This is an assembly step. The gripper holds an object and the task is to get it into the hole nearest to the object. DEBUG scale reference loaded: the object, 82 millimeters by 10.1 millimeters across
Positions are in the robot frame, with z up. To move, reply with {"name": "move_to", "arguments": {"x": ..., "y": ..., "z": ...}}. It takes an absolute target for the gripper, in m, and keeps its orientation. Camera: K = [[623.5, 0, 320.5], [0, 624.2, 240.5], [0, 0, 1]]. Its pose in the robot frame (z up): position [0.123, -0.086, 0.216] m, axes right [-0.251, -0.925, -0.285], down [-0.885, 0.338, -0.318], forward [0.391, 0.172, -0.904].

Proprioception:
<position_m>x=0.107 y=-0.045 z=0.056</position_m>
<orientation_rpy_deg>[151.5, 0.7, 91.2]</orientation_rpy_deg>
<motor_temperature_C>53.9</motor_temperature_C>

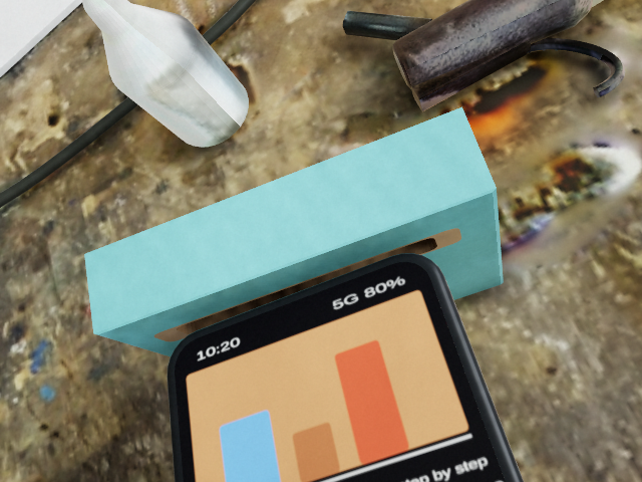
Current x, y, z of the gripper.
x=0.107 y=-0.045 z=0.056

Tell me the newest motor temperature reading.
53.9 C

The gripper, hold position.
{"name": "move_to", "arguments": {"x": 0.107, "y": -0.045, "z": 0.056}}
